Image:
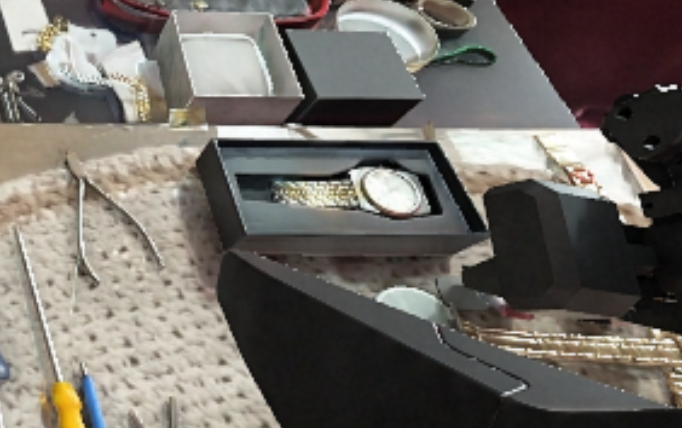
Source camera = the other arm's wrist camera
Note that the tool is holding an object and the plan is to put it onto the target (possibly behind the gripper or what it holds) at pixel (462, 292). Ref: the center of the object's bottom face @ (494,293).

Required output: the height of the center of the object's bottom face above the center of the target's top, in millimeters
15 mm

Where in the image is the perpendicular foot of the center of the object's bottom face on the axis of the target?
(480,285)

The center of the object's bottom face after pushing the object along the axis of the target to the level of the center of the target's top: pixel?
(475,299)

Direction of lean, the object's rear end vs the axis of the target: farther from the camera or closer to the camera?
farther

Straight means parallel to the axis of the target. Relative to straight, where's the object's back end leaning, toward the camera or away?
It's leaning away from the camera.

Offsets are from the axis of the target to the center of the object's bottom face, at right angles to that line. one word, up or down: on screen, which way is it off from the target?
down

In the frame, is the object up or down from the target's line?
It's down from the line in the frame.

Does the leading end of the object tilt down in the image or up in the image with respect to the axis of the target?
down

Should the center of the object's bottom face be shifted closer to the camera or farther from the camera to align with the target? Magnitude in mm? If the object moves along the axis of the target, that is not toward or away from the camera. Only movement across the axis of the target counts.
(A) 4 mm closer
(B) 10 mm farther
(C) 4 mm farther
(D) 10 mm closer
A

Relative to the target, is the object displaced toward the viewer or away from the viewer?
Away from the viewer
